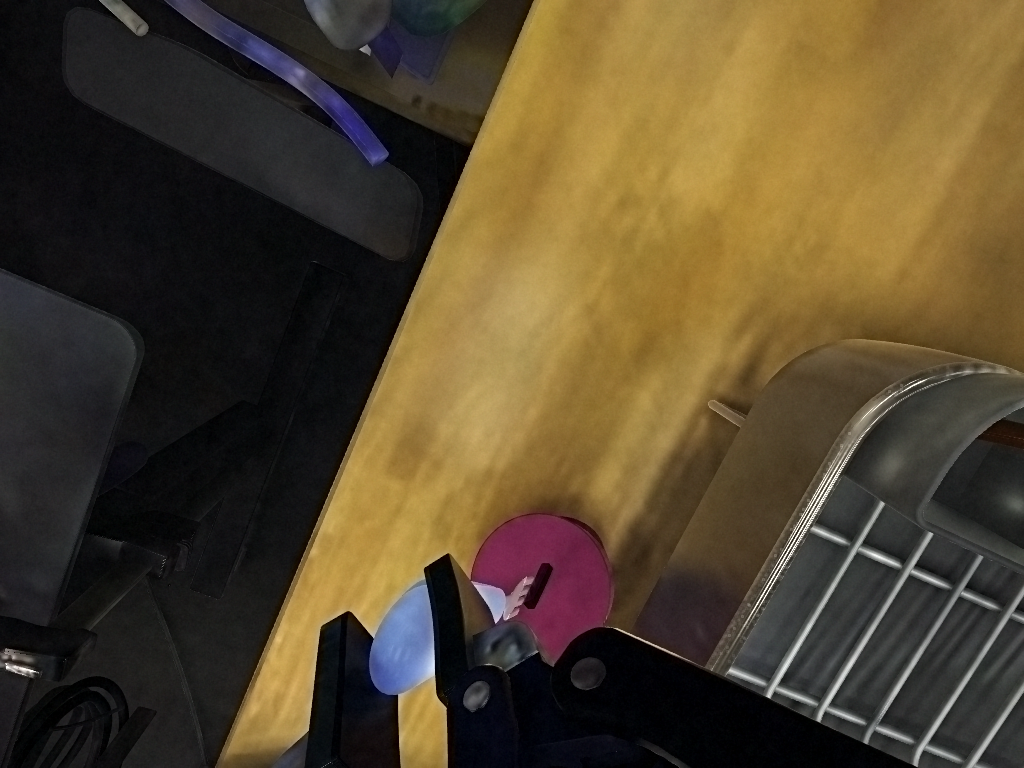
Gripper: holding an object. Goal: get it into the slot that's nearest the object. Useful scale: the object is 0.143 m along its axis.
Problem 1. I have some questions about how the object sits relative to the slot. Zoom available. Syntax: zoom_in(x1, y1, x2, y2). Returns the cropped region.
zoom_in(480, 530, 580, 630)
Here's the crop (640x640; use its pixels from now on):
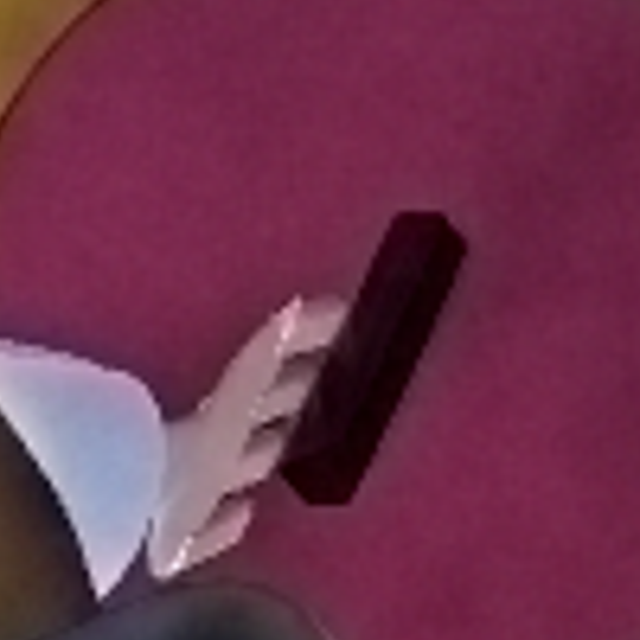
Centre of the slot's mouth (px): [373, 357]
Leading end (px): [283, 418]
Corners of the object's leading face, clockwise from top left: [329, 293], [349, 304], [238, 545], [217, 533]
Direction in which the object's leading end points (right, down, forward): [0.22, 0.27, 0.94]
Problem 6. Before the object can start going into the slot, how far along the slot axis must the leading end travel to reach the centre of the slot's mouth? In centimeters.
Can't tell exactly from nearly end-on: probably 0.50 to 3.60 cm. A look from the side would help.
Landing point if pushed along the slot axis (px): [354, 397]
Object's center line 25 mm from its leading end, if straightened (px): [206, 440]
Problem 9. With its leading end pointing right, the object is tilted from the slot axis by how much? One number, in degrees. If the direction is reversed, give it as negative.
0.3
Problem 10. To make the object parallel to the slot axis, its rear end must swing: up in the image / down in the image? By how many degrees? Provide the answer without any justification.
1.0° up
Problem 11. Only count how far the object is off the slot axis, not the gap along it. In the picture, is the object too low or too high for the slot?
It's too low in the picture.
